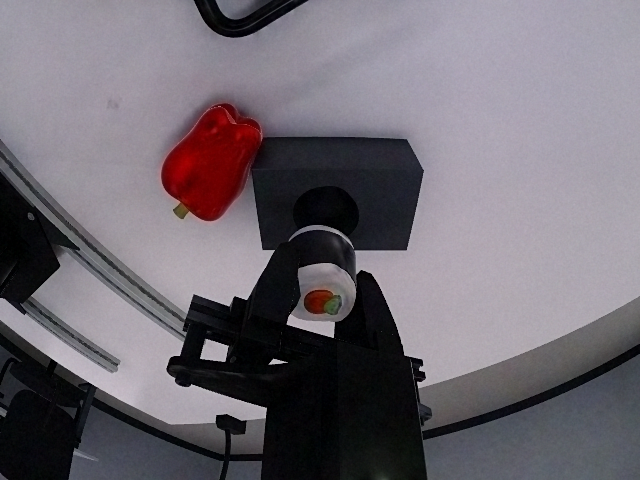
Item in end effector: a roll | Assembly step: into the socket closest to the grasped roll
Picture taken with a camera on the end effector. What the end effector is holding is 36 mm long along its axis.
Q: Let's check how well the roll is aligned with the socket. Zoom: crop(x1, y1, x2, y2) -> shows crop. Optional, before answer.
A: crop(210, 170, 410, 370)
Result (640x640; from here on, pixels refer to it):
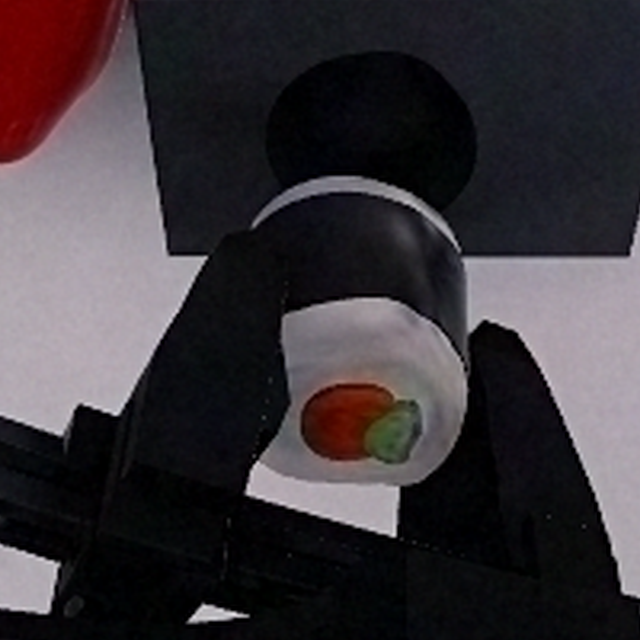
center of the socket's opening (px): (375, 145)
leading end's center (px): (354, 257)
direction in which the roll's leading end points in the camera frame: [0.01, -0.65, 0.76]
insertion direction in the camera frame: [0.00, -0.66, 0.76]
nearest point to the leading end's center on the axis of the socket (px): (377, 250)
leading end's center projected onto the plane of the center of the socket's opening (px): (354, 152)
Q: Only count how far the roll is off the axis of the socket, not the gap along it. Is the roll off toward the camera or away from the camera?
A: away from the camera
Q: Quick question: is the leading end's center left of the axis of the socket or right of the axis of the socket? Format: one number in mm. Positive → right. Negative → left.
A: -3.6
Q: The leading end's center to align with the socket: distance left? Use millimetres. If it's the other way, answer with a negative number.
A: -3.6
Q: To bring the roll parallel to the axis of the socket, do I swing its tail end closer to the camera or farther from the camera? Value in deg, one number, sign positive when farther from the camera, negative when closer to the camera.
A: 0
